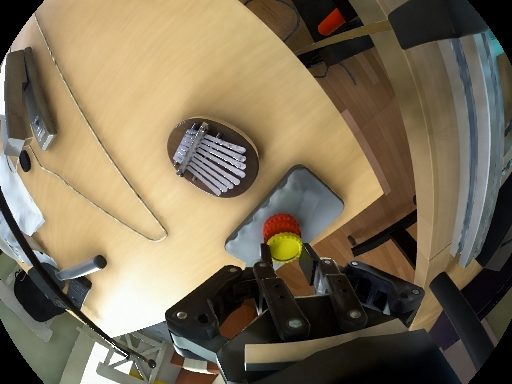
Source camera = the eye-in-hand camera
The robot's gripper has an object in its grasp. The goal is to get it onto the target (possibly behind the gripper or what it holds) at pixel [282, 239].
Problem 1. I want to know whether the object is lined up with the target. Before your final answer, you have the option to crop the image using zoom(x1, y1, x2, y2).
zoom(250, 190, 350, 290)
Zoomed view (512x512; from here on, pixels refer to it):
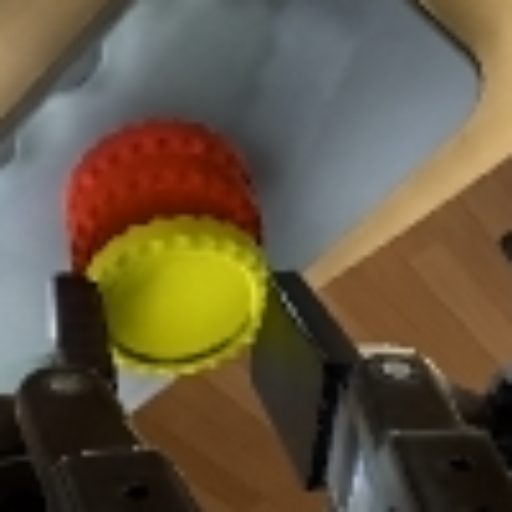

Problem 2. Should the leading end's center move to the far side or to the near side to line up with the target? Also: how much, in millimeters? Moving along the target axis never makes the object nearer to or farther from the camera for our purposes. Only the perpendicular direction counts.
Near side, 8 mm

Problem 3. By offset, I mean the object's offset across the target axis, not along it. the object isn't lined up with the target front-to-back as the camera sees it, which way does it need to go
forward, toward the camera
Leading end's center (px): (174,287)
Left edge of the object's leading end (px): (81,305)
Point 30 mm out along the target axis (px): (194,389)
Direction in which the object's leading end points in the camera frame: [-0.02, -0.45, 0.89]
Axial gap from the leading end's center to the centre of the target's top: 0 mm
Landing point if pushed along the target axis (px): (174,286)
